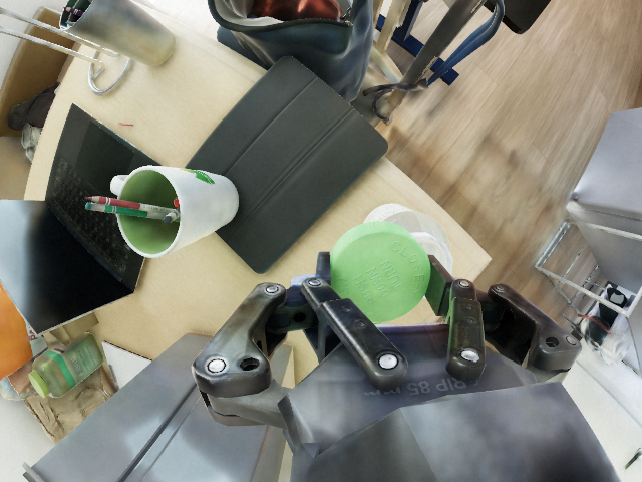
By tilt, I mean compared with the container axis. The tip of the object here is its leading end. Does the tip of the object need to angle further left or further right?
Further right
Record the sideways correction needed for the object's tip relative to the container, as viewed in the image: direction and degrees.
Right, 3.5°
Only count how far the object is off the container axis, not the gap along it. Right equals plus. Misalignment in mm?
-41 mm
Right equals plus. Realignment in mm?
41 mm
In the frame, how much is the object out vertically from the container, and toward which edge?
13 mm, toward the top edge
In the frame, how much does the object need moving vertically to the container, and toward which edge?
13 mm, toward the bottom edge
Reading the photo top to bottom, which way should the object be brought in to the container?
Toward the bottom
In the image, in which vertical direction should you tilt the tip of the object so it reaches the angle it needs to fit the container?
Down
